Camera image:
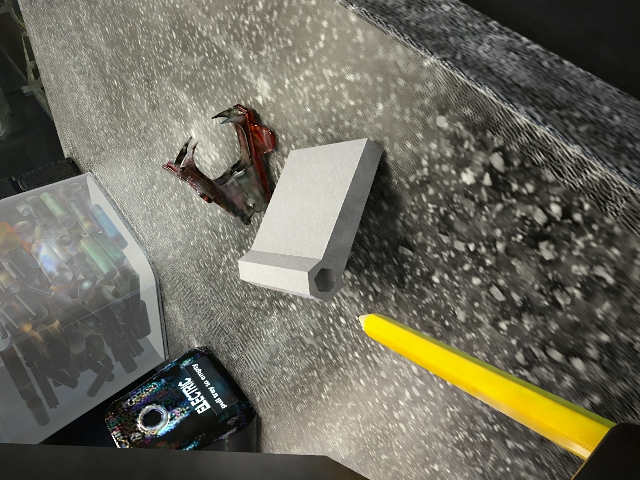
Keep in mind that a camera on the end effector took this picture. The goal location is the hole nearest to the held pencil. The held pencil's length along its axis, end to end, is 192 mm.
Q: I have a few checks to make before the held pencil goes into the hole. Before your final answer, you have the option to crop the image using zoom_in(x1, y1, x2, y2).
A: zoom_in(270, 180, 480, 390)
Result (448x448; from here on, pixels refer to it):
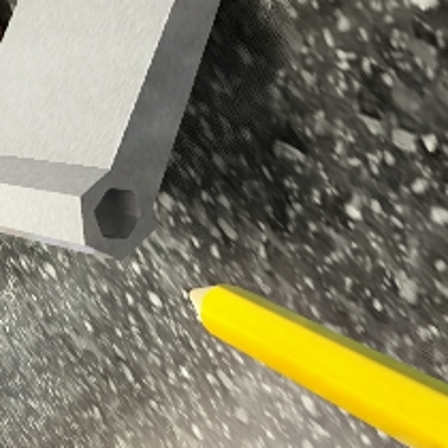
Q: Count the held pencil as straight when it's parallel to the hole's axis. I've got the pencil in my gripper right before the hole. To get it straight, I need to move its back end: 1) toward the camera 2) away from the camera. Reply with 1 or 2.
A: 2
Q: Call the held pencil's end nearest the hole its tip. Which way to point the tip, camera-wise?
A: Toward the camera.
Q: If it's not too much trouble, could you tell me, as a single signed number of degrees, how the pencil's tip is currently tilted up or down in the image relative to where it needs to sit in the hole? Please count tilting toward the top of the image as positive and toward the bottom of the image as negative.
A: +4.9°
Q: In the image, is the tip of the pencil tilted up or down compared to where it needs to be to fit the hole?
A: up
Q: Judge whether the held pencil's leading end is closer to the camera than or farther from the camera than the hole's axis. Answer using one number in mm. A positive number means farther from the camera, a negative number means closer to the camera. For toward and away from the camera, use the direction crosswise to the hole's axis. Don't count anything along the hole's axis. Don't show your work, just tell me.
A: -1.0
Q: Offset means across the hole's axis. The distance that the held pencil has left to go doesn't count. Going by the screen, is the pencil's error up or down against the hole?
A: The error is down on the screen.
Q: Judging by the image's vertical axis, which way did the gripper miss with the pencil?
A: Down
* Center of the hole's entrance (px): [117, 213]
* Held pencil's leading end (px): [186, 290]
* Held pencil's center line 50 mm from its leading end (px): [351, 375]
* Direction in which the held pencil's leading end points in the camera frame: [-0.31, -0.08, 0.95]
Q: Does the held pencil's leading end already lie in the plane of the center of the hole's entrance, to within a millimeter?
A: No
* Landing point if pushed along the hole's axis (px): [100, 268]
